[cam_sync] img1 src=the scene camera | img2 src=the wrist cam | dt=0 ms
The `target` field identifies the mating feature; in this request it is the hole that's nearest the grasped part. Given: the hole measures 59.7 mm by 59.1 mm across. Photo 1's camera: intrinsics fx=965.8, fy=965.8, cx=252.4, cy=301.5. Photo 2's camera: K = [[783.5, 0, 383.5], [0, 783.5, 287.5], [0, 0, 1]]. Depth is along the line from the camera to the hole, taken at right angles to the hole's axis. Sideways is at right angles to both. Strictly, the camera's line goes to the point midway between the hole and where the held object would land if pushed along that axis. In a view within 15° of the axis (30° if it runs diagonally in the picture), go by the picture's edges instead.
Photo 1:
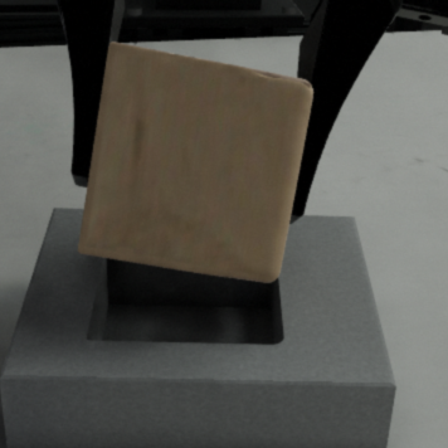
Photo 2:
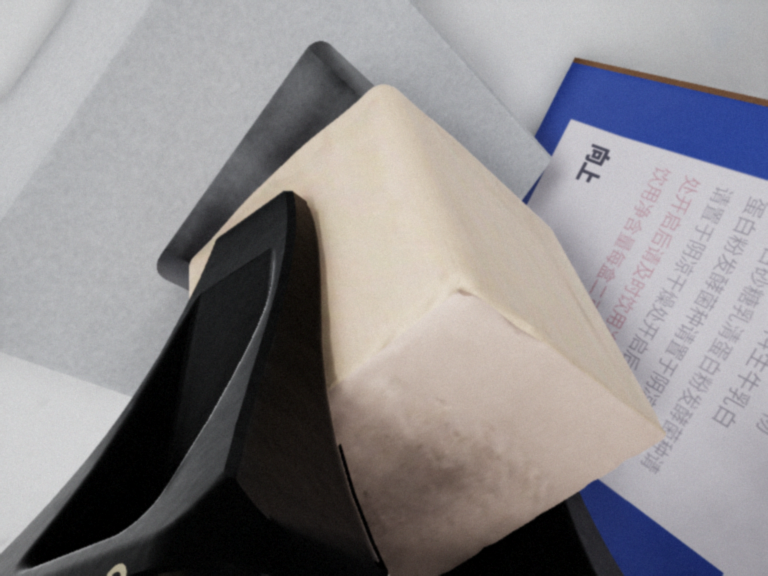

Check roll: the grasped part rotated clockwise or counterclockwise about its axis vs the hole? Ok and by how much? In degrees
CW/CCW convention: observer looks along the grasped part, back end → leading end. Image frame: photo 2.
counterclockwise, 1.1 degrees
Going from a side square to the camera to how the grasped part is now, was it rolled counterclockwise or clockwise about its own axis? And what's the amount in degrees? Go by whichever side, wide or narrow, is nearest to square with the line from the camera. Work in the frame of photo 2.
counterclockwise, 30.4 degrees
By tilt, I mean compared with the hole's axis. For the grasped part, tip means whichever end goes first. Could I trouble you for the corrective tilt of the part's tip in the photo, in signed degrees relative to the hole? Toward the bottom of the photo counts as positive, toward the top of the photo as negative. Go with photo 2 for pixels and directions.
+22.7°
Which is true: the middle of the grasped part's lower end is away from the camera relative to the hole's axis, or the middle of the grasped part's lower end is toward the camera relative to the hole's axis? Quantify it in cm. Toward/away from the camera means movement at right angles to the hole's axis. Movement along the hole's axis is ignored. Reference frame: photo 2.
away, 0.34 cm
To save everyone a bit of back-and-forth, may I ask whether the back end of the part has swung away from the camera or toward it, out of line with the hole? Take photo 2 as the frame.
Toward
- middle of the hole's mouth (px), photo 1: x=188, y=290
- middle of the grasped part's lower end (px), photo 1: x=178, y=256
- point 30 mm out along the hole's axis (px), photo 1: x=189, y=208
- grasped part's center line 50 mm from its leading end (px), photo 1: x=204, y=98
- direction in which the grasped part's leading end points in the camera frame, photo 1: [-0.18, 0.97, 0.16]
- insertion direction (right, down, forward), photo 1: [-0.05, 0.84, 0.54]
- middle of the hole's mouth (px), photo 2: x=327, y=218
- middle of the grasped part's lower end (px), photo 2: x=374, y=243
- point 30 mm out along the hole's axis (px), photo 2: x=401, y=277
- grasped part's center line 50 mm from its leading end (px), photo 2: x=426, y=423
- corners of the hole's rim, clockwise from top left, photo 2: x=317, y=32, x=471, y=176, x=335, y=362, x=148, y=271
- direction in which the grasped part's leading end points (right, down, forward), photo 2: [-0.19, -0.67, 0.72]
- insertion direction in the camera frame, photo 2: [-0.55, -0.45, 0.70]
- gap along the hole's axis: 1.38 cm
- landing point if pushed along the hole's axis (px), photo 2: x=342, y=218
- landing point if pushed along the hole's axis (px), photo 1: x=177, y=293
